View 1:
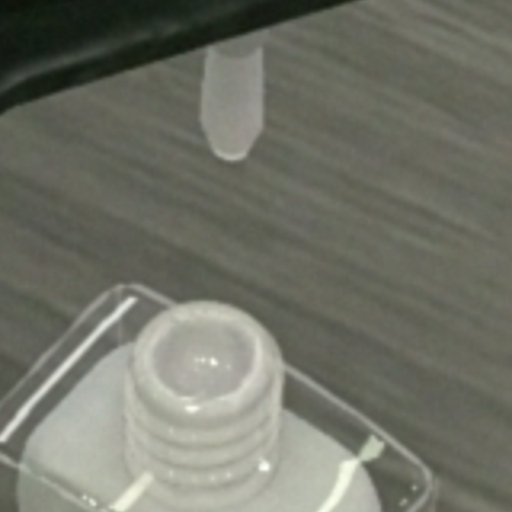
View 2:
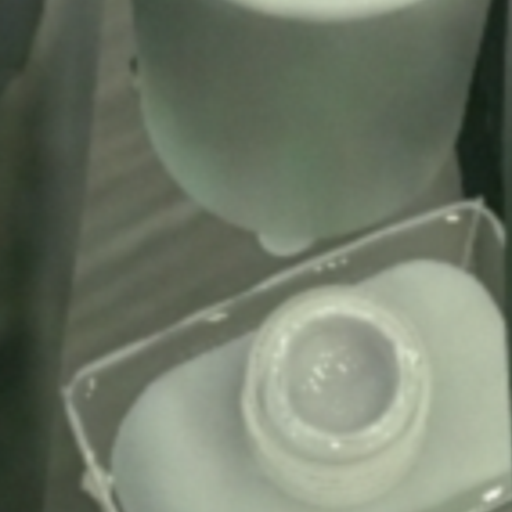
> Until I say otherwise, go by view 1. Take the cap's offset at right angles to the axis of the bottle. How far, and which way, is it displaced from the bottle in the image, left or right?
1.5 mm right

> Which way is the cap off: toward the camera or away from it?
Away from the camera, 4.4 mm.

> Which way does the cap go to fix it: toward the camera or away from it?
Toward the camera, 4.4 mm.

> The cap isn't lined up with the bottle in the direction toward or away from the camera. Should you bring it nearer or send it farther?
Nearer
